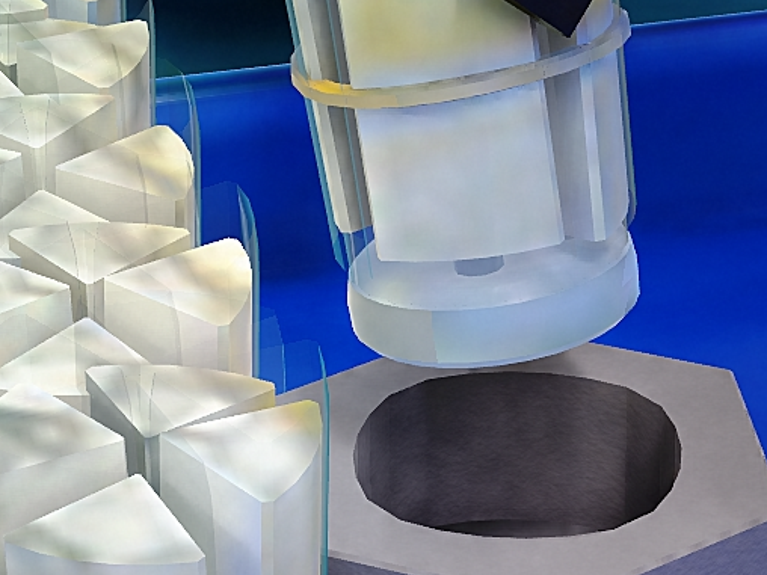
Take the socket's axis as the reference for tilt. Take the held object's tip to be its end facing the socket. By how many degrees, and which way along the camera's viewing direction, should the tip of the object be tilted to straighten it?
7.0° away from the camera
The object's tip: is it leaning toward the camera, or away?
toward
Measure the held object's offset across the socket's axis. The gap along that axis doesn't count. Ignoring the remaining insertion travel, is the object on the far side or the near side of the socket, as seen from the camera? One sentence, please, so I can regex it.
It is on the far side.
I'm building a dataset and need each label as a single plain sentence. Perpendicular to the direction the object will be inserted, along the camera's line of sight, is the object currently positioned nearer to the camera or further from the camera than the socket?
It is positioned further from the camera.
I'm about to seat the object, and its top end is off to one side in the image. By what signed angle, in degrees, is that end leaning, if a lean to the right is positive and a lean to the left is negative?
-7.5°
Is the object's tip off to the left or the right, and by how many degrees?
The right, 7.5°
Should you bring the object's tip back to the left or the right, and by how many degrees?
The left, 7.5°
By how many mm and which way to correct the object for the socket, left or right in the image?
3 mm right
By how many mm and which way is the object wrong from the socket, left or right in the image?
3 mm left
